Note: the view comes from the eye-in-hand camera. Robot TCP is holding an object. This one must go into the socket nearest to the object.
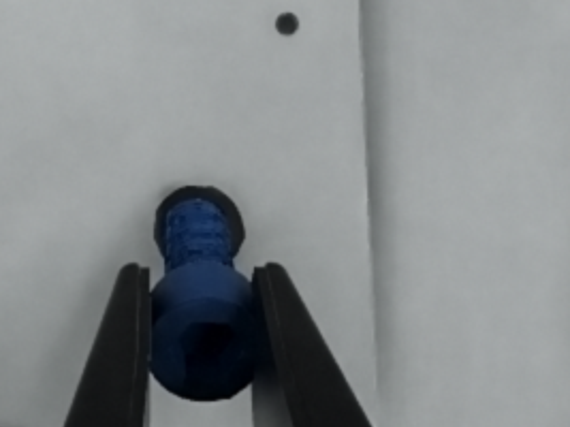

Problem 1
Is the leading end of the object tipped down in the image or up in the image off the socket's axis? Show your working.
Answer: Leading end at (194, 226)
20 mm back along its center line: (199, 306)
If it were straight, that would be at (191, 239)
The difference has a component of 67.9 px down in the image
At about 9.17 px/mm, that's 67.9 / 9.17 = 7.4 mm
Its back end leans asin(7.4 / 20) = 22° that way, so its leading end points up in the image
=> Up

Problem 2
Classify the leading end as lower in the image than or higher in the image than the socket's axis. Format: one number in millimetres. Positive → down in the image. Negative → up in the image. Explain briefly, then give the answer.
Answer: Leading end at (194, 226), socket at (198, 229)
Gap along the axis ≈ 18.2 mm
Pushed straight in, it lands at (196, 217)
Its miss has a component of 12.4 px up in the image
Scale that way ≈ 7.0 px/mm
Offset = 12.4 / 7.0 = 1.8 mm
=> -1.8

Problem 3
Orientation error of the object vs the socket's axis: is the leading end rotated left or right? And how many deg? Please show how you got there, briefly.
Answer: Leading end at (194, 226)
20 mm back along its center line: (199, 306)
If it were straight, that would be at (191, 239)
The difference has a component of 7.2 px right
At about 9.14 px/mm, that's 7.2 / 9.14 = 0.8 mm
Its back end leans asin(0.8 / 20) = 2° that way, so its leading end points left
=> Left, 2°
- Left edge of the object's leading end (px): (161, 226)
